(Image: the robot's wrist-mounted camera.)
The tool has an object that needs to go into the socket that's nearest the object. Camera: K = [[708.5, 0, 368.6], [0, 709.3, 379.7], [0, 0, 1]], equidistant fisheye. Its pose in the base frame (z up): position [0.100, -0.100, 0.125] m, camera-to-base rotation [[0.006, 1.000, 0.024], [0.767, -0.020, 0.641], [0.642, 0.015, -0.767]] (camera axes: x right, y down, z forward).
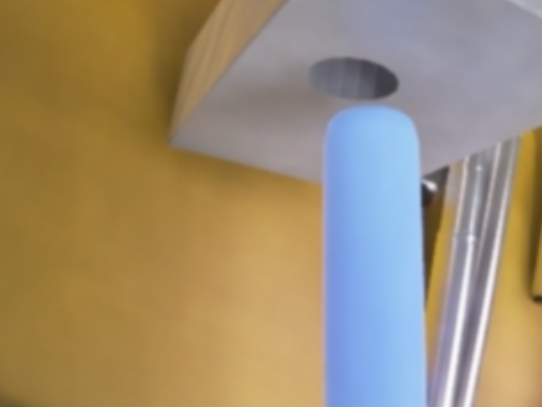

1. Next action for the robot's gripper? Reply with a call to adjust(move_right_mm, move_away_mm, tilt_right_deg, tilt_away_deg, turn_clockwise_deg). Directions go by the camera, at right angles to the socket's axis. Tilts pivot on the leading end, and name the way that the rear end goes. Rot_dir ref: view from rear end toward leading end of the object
adjust(-3.2, 4.6, -7, 0, 0)
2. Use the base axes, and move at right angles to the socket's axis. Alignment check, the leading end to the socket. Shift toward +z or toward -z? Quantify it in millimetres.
6 mm -z
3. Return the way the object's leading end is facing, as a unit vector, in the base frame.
[-1.00, 0.05, -0.07]
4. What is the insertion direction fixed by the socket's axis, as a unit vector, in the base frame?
[-0.99, 0.15, 0.00]
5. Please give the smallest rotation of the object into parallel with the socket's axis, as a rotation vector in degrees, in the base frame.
[1, 4, -6]
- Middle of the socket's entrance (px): x=352, y=79
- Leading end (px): x=370, y=121
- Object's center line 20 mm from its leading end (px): x=372, y=261
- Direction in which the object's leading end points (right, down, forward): [-0.01, -1.00, 0.07]
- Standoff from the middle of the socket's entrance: 9 mm
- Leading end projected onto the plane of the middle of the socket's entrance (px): x=377, y=67
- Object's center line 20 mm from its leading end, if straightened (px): x=354, y=260
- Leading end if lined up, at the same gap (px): x=345, y=131
